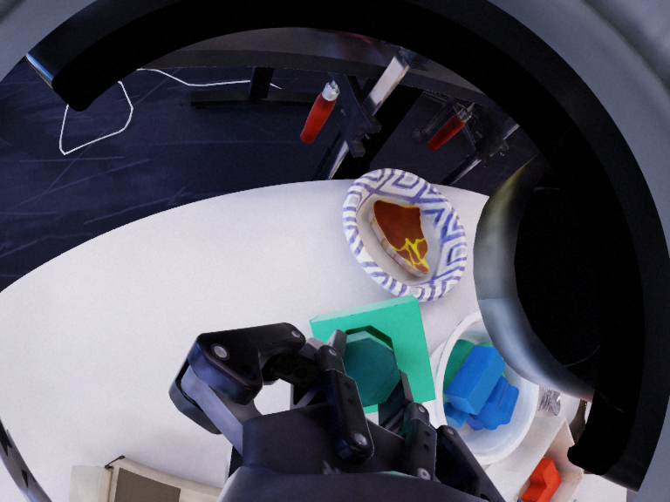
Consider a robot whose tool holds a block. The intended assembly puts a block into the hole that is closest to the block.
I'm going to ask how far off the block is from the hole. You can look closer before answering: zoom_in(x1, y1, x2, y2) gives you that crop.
zoom_in(310, 310, 430, 430)
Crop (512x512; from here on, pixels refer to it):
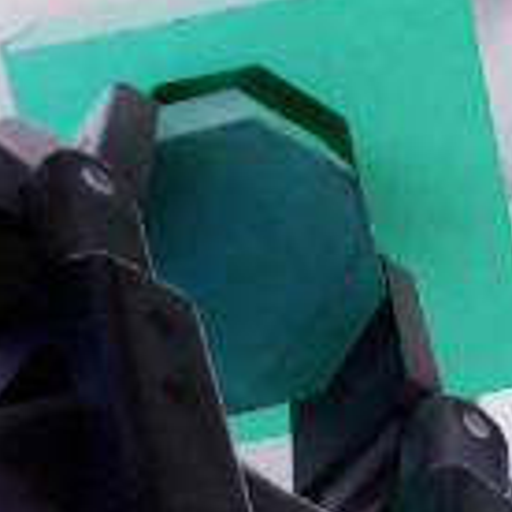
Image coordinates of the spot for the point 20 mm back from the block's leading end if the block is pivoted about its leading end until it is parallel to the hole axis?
(203, 260)
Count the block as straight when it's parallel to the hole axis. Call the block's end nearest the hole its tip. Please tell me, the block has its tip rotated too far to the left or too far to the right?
Too far to the left.
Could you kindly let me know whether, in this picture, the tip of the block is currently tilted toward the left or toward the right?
The tip is tilted toward the left.
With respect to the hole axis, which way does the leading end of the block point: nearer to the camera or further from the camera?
Further
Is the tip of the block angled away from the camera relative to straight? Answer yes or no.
yes
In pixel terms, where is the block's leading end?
(212, 218)
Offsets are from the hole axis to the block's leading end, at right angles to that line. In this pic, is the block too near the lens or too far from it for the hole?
Too far
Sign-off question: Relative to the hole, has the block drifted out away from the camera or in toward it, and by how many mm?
Out away from the camera, 3 mm
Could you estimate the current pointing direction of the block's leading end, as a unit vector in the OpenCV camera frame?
[0.02, 0.16, 0.99]
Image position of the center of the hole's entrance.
(233, 194)
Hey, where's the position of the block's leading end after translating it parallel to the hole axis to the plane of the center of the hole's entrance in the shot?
(214, 206)
